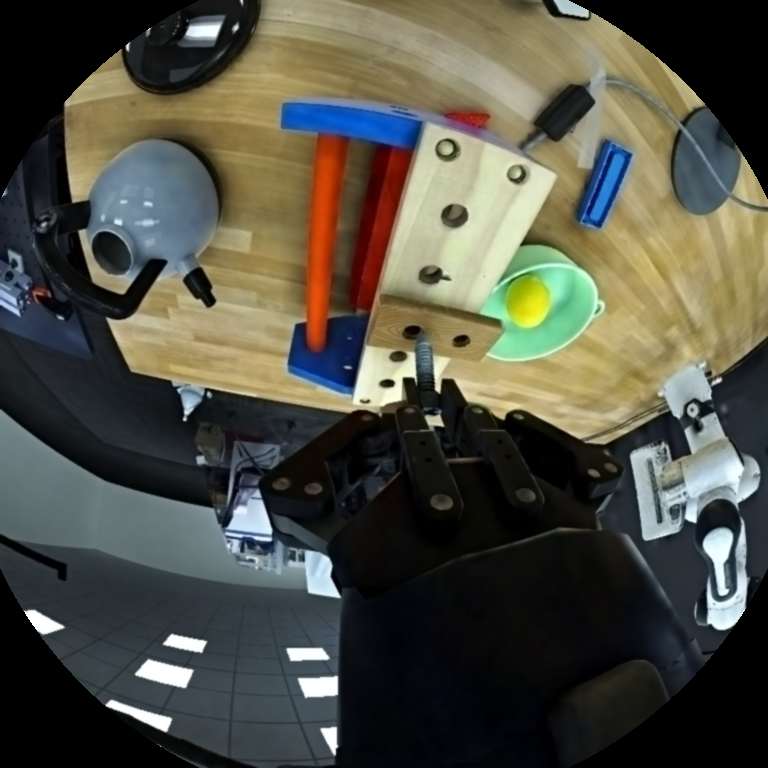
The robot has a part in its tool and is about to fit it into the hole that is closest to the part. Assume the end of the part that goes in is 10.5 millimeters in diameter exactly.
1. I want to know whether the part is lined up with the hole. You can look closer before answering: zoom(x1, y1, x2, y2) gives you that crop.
zoom(380, 300, 480, 400)
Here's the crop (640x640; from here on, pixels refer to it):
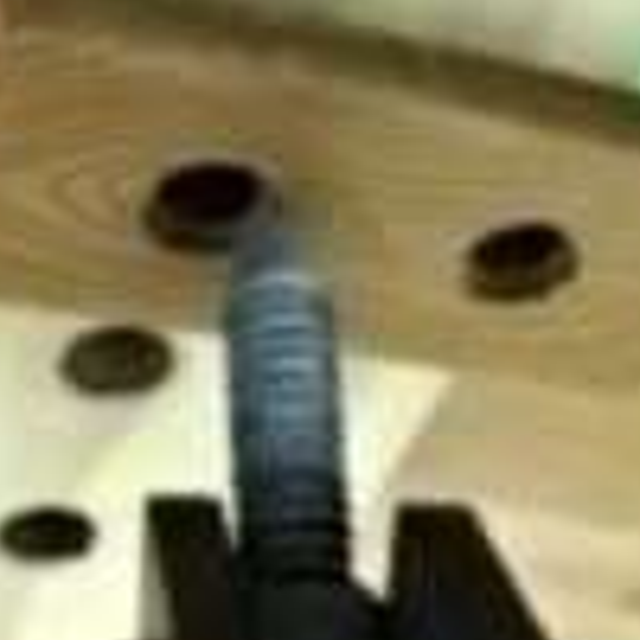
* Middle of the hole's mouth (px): [208, 210]
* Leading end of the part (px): [272, 233]
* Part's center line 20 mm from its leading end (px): [285, 405]
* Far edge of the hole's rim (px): [215, 251]
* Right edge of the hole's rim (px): [273, 201]
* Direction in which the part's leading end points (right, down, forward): [0.01, -0.91, 0.42]
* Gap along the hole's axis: 2 mm
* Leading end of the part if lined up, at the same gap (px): [210, 226]
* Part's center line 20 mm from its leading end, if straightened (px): [296, 392]
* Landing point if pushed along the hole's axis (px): [270, 218]

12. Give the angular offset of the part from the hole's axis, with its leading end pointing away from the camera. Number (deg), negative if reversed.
-6.4

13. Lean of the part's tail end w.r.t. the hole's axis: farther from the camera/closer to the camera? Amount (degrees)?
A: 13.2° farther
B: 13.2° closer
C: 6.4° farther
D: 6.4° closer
C

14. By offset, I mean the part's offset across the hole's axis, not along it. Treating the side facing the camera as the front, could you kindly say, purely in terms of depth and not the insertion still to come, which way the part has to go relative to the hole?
Toward the front

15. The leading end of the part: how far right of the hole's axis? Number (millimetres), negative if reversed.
6

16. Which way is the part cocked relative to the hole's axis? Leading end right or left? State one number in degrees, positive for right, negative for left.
3.5

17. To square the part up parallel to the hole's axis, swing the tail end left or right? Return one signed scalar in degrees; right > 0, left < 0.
3.5
